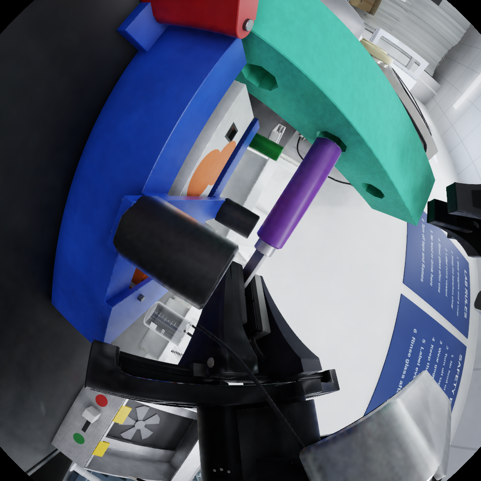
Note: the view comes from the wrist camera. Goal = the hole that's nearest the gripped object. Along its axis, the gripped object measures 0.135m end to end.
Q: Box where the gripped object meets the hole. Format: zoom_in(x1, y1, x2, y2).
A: zoom_in(250, 110, 390, 250)
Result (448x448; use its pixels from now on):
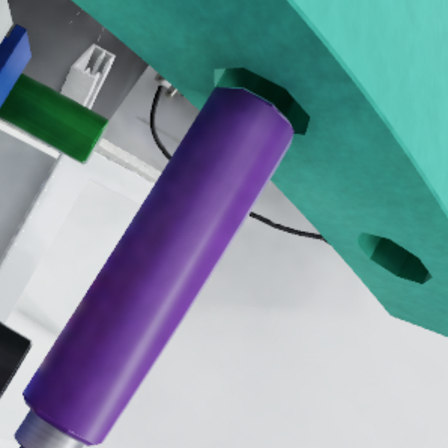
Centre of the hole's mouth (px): (260, 101)
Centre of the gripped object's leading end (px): (256, 110)
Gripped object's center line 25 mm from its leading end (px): (196, 209)
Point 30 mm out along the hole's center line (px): (193, 221)
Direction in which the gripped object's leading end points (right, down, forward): [0.52, -0.83, -0.21]
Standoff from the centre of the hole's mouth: 2.4 mm
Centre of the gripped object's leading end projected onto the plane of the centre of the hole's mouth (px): (261, 101)
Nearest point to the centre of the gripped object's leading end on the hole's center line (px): (255, 110)
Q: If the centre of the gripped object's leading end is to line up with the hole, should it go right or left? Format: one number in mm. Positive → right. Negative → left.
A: -0.2
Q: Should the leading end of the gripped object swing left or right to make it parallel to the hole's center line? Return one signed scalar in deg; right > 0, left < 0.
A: -2
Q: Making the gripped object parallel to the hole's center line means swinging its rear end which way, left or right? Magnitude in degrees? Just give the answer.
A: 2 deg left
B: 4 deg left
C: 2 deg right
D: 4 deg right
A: C
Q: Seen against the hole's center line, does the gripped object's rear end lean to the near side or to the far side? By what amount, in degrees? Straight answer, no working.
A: Far side, 2 deg
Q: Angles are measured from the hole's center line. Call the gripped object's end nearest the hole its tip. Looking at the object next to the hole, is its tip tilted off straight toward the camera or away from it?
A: Its tip is tilted off toward the camera.
